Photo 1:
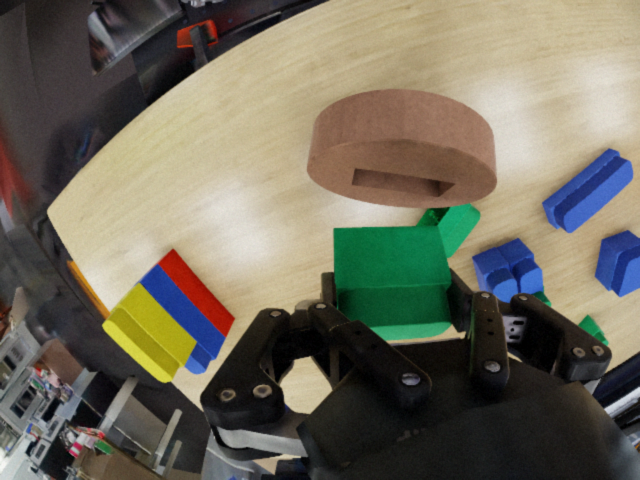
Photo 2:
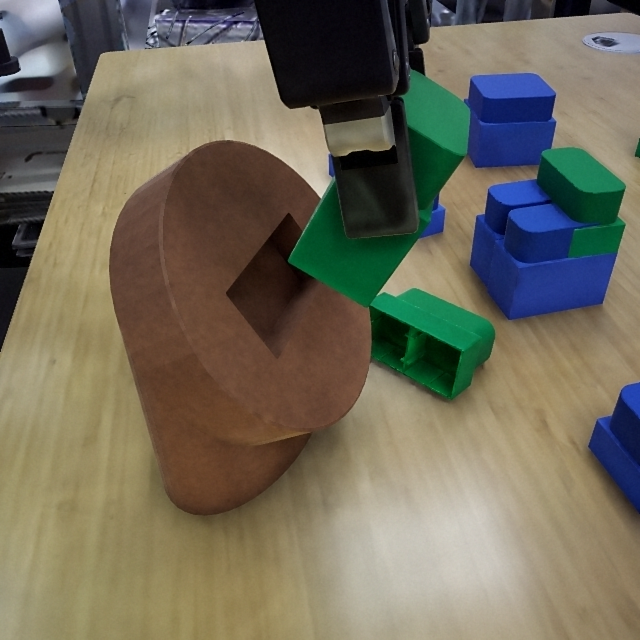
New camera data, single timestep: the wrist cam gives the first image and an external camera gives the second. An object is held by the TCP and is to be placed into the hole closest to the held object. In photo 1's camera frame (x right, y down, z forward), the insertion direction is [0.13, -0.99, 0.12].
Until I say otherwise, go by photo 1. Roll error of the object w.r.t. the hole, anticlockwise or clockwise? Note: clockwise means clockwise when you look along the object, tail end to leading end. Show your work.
Across its leading end, its midline runs from (333,242) to (432,240)
Matched to the hole, that would run from (333,241) to (431,241)
So it's rolled about 2° anticlockwise
Final answer: Anticlockwise
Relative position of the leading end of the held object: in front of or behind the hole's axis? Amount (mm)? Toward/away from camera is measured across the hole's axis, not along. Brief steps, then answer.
Photo 1: leading end at (384,241), hole at (401,183)
Photo 2: leading end at (344,243), hole at (283,280)
Let g be the gap along the axis, d the offset away from photo 1's camera, and s the offset to the right in photo 1
s ≈ -8.0 mm
In photo 1 it looks 36.0 mm out along the axis: 0.95 g + 0.33 d + 0.01 s = 36.0
In photo 2 it looks -3.4 mm across the axis (down is positive): 0.86 d - 0.51 s = -3.4
Solving: g = 41.0 mm, d = -8.7 mm
Final answer: In front, 8.7 mm
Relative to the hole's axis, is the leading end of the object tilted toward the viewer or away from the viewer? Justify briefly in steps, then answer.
If it were straight, the object would be seen about 82° from end-on
It's seen about 57° from end-on
Its tail end leans 82 - 57 = 25° toward the viewer, so its leading end points away from the viewer
Final answer: Away
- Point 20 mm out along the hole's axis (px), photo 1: (399,212)
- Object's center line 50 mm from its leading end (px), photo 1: (393,318)
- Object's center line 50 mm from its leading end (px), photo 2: (418,129)
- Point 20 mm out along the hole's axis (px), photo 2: (319,264)
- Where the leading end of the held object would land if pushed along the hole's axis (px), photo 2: (264,280)
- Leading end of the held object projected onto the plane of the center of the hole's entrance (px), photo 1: (389,178)
